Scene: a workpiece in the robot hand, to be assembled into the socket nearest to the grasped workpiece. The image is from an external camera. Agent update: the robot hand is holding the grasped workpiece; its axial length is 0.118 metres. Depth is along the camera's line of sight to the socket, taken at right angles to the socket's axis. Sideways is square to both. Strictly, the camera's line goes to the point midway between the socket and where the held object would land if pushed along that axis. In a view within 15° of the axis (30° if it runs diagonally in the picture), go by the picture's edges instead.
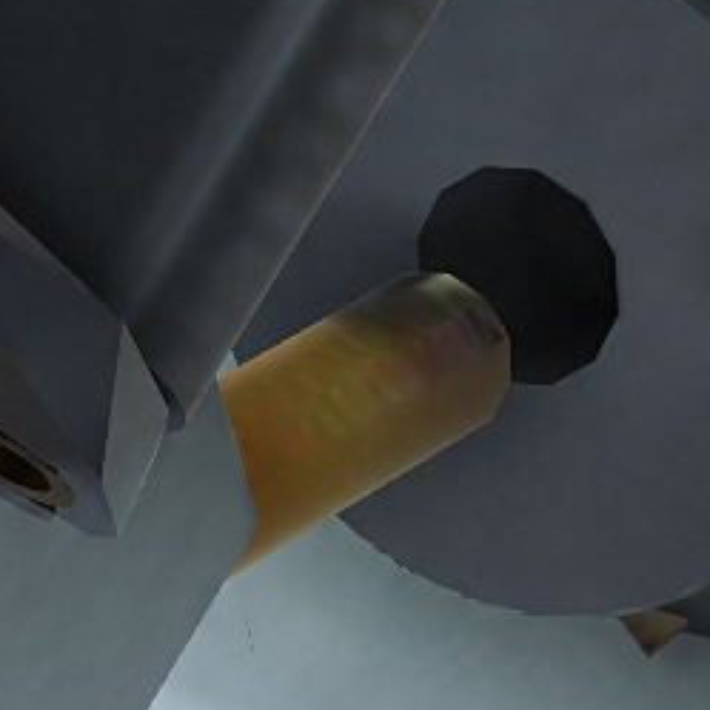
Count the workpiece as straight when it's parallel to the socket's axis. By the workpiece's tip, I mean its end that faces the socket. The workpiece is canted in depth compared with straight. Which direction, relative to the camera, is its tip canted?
Away from the camera

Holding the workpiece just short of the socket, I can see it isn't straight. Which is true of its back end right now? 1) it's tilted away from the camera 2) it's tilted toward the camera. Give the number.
2

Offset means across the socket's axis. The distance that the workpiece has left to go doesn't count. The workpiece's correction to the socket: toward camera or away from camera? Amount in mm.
Toward camera, 1.6 mm.

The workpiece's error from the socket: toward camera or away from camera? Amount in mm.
Away from camera, 1.6 mm.

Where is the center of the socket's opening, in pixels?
[516, 276]

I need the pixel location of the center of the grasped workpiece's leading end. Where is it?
[439, 351]

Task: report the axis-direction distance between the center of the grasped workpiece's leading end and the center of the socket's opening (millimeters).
10.4

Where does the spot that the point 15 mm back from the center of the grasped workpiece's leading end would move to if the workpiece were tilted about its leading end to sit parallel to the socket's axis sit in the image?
[325, 415]

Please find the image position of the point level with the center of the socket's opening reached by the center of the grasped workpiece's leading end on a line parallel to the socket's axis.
[512, 309]
